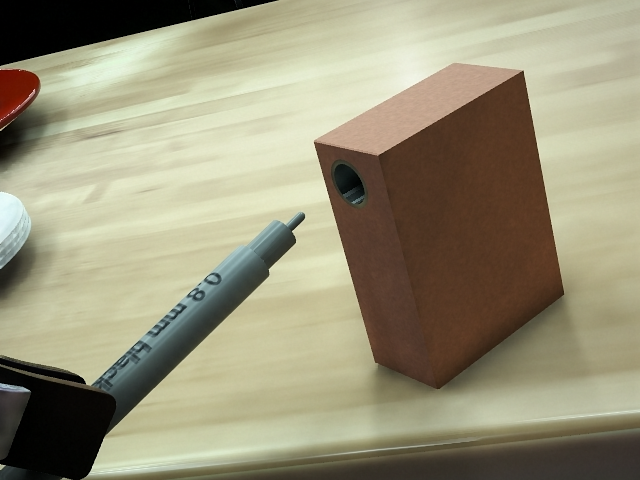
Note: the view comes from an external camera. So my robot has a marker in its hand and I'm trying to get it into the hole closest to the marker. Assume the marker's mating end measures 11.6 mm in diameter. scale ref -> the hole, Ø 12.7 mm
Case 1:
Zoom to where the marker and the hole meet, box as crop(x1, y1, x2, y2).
crop(140, 90, 390, 340)
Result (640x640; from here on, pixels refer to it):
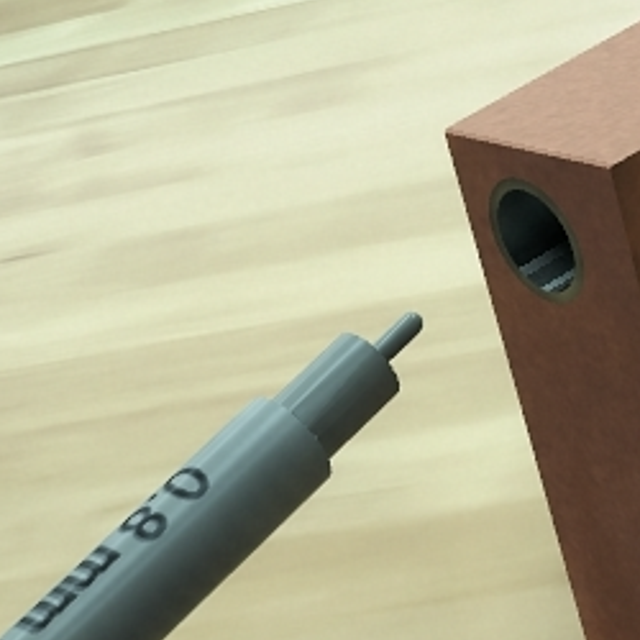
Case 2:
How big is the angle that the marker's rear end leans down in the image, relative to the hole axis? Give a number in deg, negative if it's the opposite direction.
12
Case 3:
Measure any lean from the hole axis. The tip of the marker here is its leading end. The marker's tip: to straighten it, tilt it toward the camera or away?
Away, by 4°.
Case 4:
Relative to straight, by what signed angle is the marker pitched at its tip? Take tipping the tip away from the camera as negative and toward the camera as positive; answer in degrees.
+4°
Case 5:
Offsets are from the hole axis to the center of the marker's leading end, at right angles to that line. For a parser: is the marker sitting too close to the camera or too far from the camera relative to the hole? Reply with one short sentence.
It is too far from the camera.
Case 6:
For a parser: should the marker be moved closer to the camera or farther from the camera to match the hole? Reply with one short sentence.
It should be moved closer to the camera.
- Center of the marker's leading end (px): [419, 316]
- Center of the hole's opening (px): [535, 241]
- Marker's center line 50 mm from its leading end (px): [95, 626]
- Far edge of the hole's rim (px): [510, 256]
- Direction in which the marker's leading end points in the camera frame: [0.65, -0.64, 0.41]
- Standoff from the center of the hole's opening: 16 mm
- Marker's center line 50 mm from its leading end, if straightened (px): [43, 539]
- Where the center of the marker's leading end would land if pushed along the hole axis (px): [528, 251]
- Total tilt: 12 degrees
